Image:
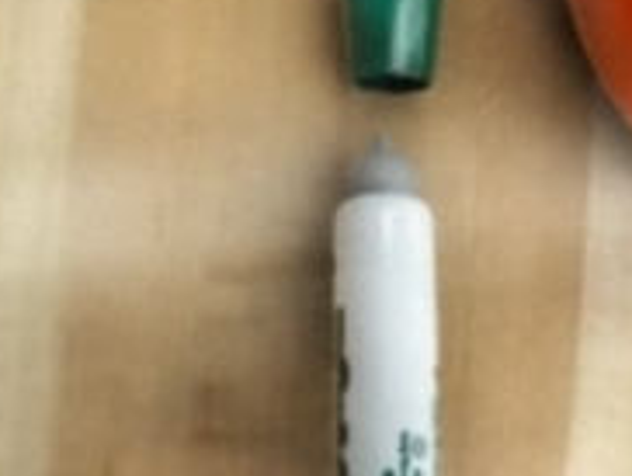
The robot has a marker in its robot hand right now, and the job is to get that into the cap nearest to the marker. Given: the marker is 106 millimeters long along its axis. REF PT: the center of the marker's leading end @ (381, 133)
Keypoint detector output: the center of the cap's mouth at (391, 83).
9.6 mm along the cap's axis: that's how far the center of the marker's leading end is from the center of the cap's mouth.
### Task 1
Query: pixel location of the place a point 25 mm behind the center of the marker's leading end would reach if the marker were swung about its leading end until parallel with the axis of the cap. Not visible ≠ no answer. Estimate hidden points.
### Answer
(378, 267)
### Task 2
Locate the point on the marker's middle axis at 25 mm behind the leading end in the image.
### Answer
(384, 261)
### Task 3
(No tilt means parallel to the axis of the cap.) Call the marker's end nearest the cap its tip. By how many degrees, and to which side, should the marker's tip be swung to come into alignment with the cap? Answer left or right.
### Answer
3 degrees, right
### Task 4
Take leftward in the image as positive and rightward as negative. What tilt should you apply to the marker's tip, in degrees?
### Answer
-3°
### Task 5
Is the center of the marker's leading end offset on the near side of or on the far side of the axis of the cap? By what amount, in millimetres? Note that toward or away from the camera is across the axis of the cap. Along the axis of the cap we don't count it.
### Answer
Unclear from this view: somewhere between 4 mm to the near side and 8 mm to the far side. I'd look again from closer, or from another side.
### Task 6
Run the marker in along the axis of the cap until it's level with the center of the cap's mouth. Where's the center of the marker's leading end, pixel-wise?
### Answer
(382, 83)
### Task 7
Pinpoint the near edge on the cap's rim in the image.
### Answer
(392, 74)
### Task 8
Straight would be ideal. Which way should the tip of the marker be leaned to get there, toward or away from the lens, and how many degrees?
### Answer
Toward the lens, 14°
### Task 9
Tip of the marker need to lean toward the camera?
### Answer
Yes
